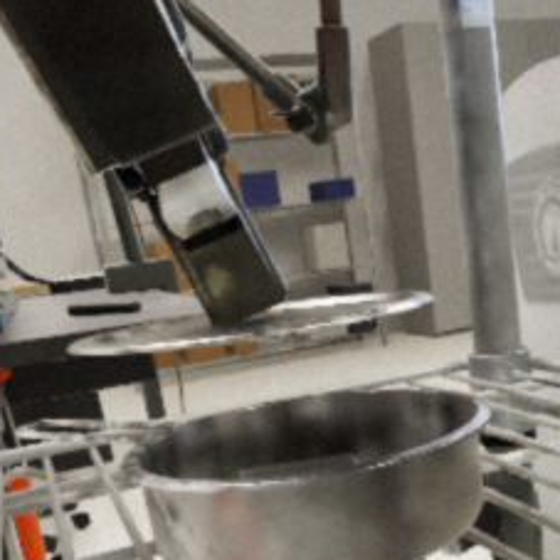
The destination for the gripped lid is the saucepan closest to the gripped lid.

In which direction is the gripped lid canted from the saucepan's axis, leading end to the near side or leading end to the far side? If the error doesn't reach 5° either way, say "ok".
ok
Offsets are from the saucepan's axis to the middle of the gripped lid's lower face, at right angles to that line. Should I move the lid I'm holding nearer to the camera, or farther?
I should move it nearer.
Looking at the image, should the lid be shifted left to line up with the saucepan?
No
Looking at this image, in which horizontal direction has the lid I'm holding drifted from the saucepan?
To the left.
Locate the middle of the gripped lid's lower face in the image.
(257, 326)
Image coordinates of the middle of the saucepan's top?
(308, 426)
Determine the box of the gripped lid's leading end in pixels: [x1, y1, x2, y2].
[69, 299, 435, 360]
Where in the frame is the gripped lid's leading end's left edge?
(72, 352)
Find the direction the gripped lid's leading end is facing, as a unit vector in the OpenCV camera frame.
[0.13, 0.96, 0.26]
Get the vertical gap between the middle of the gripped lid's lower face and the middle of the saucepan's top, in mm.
27.0 mm
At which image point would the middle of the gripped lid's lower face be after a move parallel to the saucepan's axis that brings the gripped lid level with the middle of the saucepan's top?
(273, 420)
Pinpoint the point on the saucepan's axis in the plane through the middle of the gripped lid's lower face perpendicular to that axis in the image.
(292, 327)
